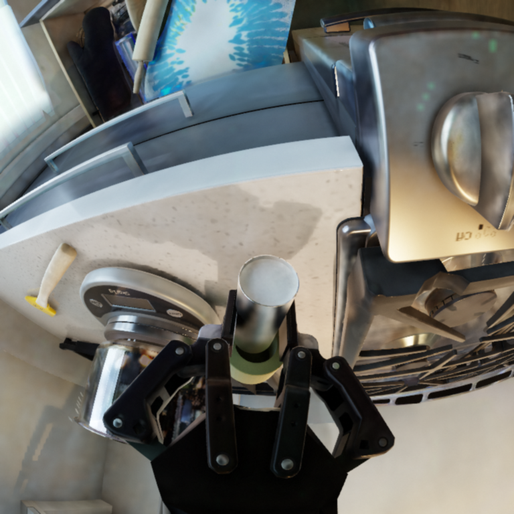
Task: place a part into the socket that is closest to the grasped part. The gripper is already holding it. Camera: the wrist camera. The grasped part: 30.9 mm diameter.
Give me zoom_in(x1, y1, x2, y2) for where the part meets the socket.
zoom_in(180, 260, 320, 400)
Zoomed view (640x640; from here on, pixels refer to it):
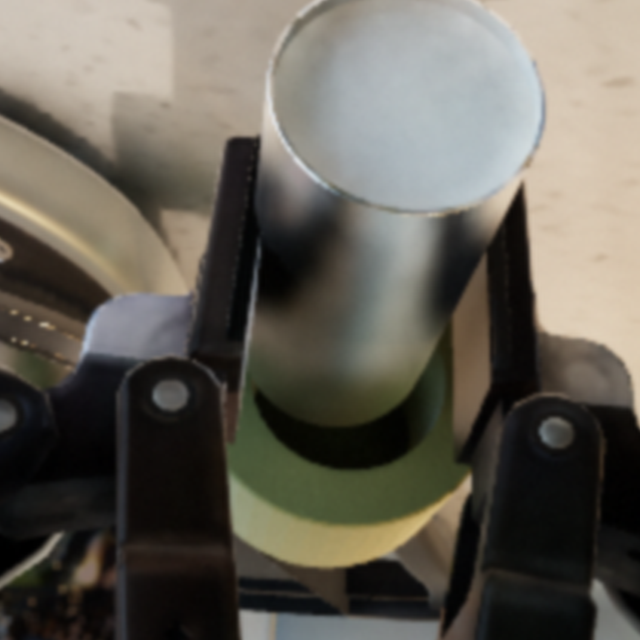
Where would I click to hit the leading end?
(334, 339)
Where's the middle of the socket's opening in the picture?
(349, 377)
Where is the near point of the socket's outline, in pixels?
(318, 465)
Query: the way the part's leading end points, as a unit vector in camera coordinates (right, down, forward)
[-0.12, 0.60, 0.79]
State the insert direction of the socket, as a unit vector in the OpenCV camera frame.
[-0.12, 0.60, 0.79]
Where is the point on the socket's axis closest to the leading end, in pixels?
(350, 374)
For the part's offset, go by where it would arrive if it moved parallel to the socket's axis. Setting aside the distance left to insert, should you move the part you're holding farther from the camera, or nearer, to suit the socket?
Nearer
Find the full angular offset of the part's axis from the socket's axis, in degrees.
0.4
